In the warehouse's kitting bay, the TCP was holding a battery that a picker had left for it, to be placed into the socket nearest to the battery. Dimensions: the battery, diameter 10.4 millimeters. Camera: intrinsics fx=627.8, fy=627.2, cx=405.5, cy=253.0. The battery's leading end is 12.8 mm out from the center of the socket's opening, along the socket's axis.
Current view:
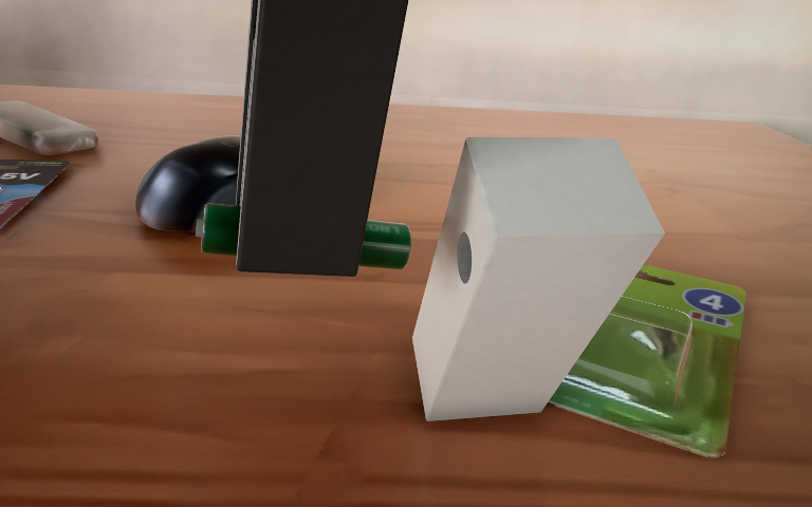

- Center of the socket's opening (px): x=464, y=257
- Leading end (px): x=404, y=246
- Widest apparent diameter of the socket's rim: 52 px
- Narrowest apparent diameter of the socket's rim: 15 px
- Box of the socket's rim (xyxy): [457, 232, 471, 283]
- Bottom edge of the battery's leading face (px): x=402, y=269
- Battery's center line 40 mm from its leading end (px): x=219, y=229
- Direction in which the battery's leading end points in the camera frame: [0.94, 0.08, 0.32]
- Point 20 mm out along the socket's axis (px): x=375, y=260
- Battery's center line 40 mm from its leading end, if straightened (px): x=219, y=251
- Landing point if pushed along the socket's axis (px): x=459, y=245
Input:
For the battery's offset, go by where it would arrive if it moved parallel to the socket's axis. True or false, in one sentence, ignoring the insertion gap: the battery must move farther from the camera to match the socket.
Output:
False, it must not move farther from the camera.
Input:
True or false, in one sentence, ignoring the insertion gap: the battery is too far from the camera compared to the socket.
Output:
True, it is too far from the camera.
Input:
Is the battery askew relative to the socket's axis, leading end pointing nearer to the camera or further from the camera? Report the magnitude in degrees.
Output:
Further, 8°
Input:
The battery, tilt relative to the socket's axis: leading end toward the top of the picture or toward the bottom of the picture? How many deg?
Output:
Down, 6°
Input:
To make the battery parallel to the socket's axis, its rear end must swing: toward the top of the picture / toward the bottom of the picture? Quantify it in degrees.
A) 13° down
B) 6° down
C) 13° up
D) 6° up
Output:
B
